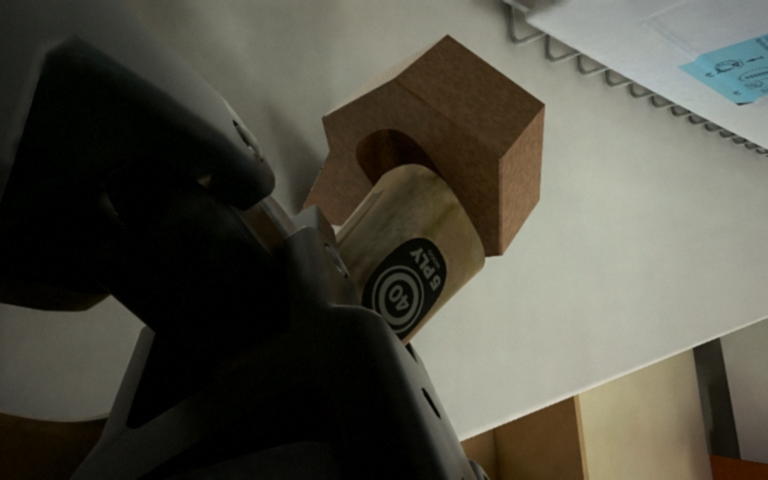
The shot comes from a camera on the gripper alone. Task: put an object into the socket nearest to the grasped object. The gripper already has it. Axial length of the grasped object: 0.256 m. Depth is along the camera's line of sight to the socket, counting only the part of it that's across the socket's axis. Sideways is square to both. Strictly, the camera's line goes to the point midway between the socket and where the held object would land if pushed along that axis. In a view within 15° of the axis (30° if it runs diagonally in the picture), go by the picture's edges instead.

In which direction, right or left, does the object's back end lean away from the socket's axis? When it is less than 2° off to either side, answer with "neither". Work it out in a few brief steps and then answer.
Leading end at [435, 220]
20 mm back along its center line: [390, 266]
If it were straight, that would be at [393, 271]
The difference has a component of 5.0 px left
At about 4.27 px/mm, that's 5.0 / 4.27 = 1.2 mm
Its back end leans asin(1.2 / 20) = 3° that way, so its leading end points right
Final answer: left
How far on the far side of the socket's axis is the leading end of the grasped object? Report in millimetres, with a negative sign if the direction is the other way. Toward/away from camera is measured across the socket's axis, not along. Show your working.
Leading end at [435, 220], socket at [408, 186]
Gap along the axis ≈ 8.5 mm
Pushed straight in, it lands at [451, 201]
Its miss has a component of 17.2 px toward the camera
Scale that way ≈ 2.44 px/mm
Offset = 17.2 / 2.44 = 7.0 mm
Final answer: -7.0
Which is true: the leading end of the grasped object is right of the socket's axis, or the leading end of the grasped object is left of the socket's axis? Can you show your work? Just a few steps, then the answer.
Leading end at [435, 220], socket at [408, 186]
Gap along the axis ≈ 8.5 mm
Pushed straight in, it lands at [451, 201]
Its miss has a component of 41.7 px right
Scale that way ≈ 3.7 px/mm
Offset = 41.7 / 3.7 = 11.3 mm
Final answer: right
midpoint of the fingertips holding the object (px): [330, 309]
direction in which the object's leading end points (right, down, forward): [0.58, -0.56, 0.59]
